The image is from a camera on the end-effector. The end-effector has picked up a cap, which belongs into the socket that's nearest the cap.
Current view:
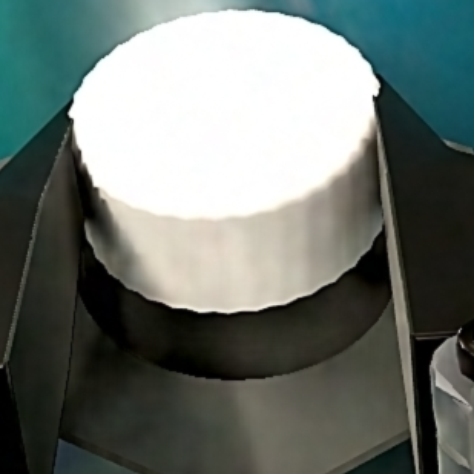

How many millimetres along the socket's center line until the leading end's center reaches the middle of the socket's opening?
7.5 mm

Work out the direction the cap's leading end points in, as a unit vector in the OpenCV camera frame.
[0.11, 0.85, 0.51]

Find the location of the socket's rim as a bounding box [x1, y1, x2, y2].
[75, 151, 397, 380]

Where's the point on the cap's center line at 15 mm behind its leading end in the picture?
(222, 101)

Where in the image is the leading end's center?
(235, 198)

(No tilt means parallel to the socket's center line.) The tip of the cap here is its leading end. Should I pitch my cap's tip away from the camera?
No.

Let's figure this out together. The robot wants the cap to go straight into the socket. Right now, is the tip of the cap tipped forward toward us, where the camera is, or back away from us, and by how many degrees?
Back away from us, 2 degrees.

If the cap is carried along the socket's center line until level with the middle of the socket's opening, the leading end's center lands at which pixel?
(236, 244)

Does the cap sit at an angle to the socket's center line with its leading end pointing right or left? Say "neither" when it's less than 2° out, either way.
Right

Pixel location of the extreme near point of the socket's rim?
(238, 380)

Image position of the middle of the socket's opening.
(235, 255)

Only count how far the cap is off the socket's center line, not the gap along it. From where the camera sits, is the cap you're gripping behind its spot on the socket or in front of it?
Behind

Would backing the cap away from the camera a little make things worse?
Yes

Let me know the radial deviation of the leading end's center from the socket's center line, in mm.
1.9 mm
